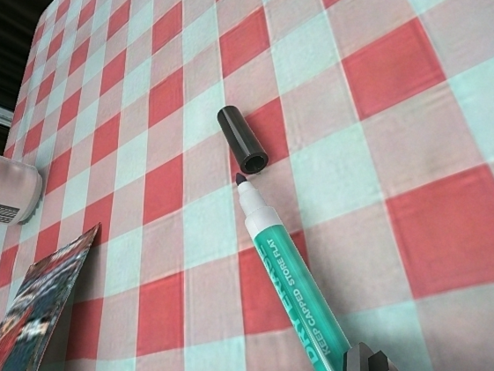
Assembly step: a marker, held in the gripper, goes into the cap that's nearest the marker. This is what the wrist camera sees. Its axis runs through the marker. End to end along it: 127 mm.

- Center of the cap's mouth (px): (254, 163)
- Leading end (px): (237, 173)
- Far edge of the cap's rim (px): (257, 169)
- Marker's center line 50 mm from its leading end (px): (283, 262)
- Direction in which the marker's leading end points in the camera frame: [-0.43, -0.72, 0.54]
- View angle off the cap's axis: 50°
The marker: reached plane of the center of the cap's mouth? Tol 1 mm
No
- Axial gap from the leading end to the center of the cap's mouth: 11.5 mm
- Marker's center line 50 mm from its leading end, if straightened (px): (280, 260)
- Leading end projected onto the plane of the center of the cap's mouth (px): (229, 157)
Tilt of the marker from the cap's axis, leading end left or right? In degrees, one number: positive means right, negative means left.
-1
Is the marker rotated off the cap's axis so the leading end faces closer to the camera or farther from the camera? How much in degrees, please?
Closer, 4°
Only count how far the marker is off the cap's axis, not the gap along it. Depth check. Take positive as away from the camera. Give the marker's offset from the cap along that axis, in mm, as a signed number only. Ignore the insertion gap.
-13.6
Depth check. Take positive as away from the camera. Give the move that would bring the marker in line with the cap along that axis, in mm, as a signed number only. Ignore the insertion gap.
+13.6
